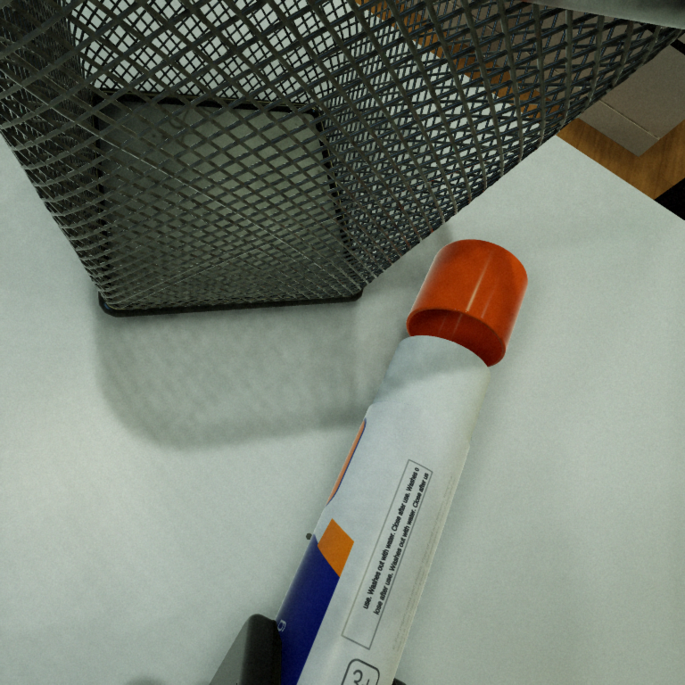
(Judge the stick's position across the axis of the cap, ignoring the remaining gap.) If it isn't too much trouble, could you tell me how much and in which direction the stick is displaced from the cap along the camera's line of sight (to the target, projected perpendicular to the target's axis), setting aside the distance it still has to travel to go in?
1.7 mm toward the camera
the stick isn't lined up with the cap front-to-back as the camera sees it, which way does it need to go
back, away from the camera
